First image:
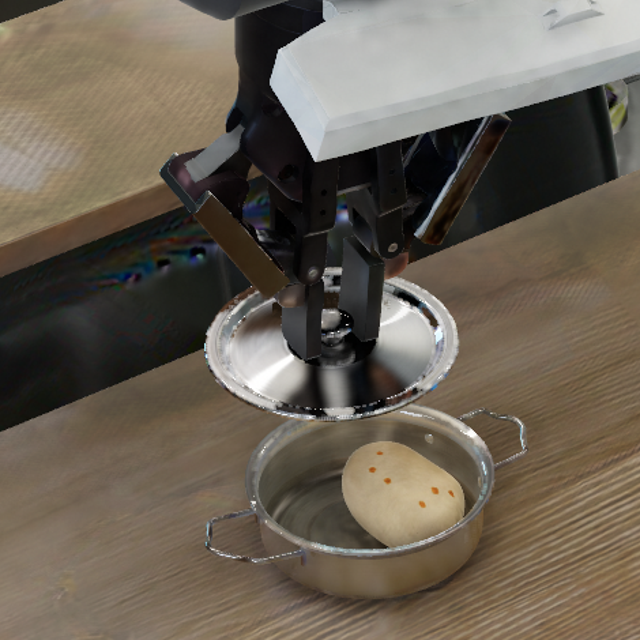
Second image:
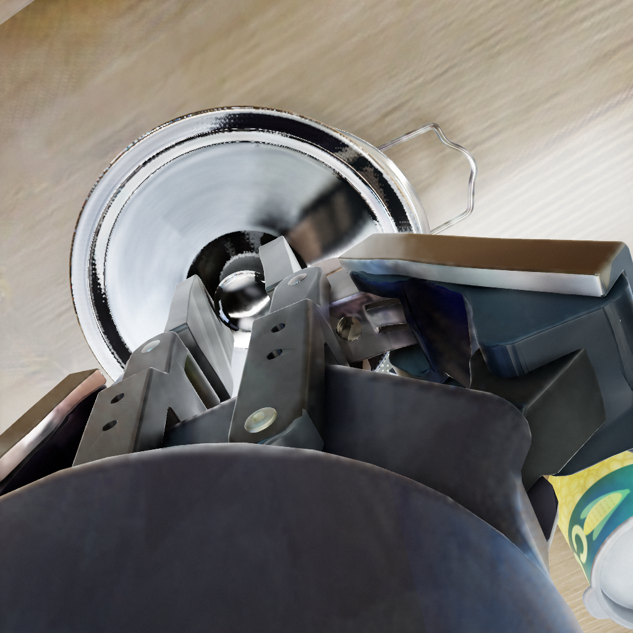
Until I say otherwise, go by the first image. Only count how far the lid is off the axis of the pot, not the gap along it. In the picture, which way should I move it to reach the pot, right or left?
right

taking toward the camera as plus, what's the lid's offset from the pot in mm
-10 mm

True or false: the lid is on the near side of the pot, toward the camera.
False
